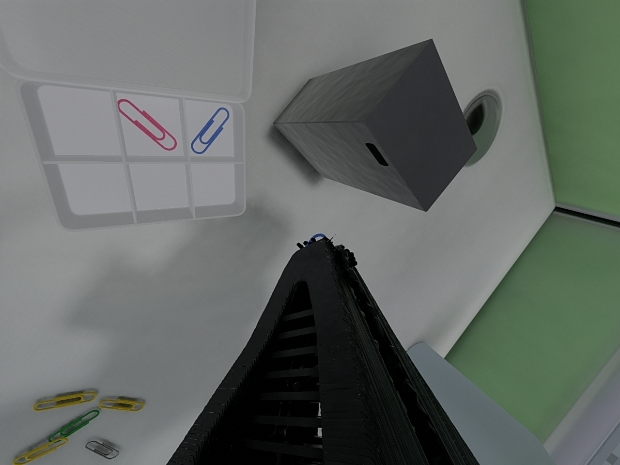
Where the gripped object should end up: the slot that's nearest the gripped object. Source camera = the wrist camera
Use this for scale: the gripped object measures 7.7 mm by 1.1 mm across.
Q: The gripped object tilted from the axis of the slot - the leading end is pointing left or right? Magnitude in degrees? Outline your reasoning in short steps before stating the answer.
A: Leading end at (324, 234)
10 mm back along its center line: (308, 257)
If it were straight, that would be at (306, 256)
The difference has a component of 2.0 px right
At about 2.81 px/mm, that's 2.0 / 2.81 = 0.7 mm
Its rear end leans asin(0.7 / 10) = 4° that way, so its leading end points left
So: 4 deg left
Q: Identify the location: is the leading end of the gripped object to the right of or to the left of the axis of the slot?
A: right
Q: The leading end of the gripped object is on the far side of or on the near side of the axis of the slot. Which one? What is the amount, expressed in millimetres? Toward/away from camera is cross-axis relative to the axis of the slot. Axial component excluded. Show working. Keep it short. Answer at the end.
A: Leading end at (324, 234), slot at (377, 154)
Gap along the axis ≈ 34.1 mm
Pushed straight in, it lands at (384, 161)
Its miss has a component of 0.1 px to the far side
Scale that way ≈ 1.14 px/mm
Offset = 0.1 / 1.14 = 0.1 mm
So: 0.1 mm to the far side
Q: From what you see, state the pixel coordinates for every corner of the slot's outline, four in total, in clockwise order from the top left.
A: (363, 142), (373, 143), (389, 166), (380, 165)
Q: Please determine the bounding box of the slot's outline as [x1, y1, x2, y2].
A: [363, 142, 389, 166]
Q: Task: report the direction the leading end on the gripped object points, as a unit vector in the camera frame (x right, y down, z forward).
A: [0.57, -0.82, -0.05]
